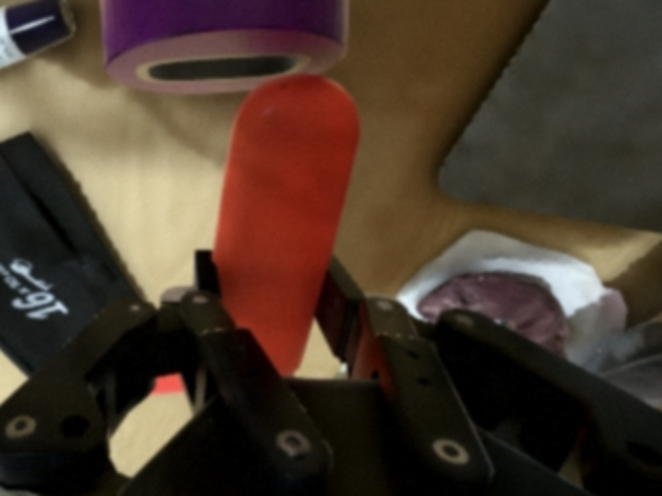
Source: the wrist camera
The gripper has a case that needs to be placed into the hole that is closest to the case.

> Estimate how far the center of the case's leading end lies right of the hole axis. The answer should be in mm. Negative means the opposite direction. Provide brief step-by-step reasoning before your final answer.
Leading end at [305, 76], hole at [221, 69]
Gap along the axis ≈ 4.3 mm
Pushed straight in, it lands at [305, 59]
Its miss has a component of 84.7 px right
Scale that way ≈ 3.73 px/mm
Offset = 84.7 / 3.73 = 22.7 mm
Answer: 22.7

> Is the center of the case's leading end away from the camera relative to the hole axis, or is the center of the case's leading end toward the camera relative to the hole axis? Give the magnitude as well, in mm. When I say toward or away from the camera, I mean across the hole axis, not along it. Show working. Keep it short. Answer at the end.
Leading end at [305, 76], hole at [221, 69]
Gap along the axis ≈ 4.3 mm
Pushed straight in, it lands at [305, 59]
Its miss has a component of 2.2 px toward the camera
Scale that way ≈ 0.94 px/mm
Offset = 2.2 / 0.94 = 2.3 mm
Answer: toward, 2.3 mm

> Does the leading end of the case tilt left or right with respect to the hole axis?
right

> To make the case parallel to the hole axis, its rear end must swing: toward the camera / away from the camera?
toward

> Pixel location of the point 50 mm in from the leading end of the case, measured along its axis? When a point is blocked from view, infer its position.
[274, 232]
